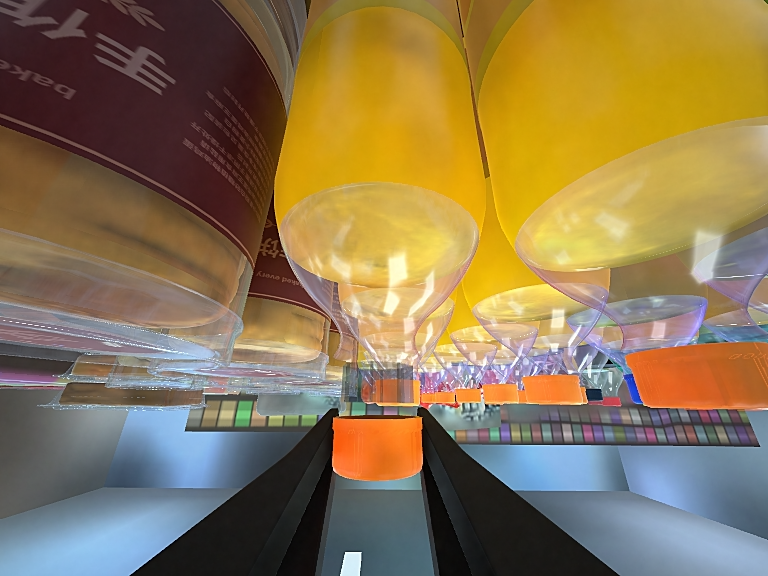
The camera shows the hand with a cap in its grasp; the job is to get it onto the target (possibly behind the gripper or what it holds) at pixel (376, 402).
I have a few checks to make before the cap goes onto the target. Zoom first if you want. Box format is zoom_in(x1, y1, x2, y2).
zoom_in(290, 370, 430, 510)
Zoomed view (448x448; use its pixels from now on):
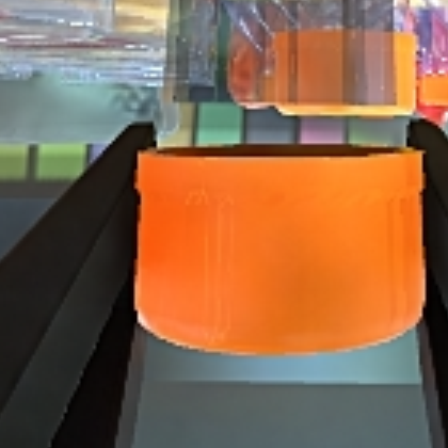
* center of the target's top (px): (277, 104)
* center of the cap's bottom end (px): (281, 150)
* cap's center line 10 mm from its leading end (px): (280, 253)
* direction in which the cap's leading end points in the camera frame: [0.00, -0.92, 0.38]
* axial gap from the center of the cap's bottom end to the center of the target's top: 4.7 mm
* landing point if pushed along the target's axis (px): (281, 104)
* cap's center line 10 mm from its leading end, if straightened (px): (279, 253)
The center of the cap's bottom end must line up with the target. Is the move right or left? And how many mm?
0.5 mm left
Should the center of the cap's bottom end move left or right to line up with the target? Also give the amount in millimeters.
0.5 mm left
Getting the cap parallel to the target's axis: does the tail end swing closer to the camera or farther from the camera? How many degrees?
0 degrees
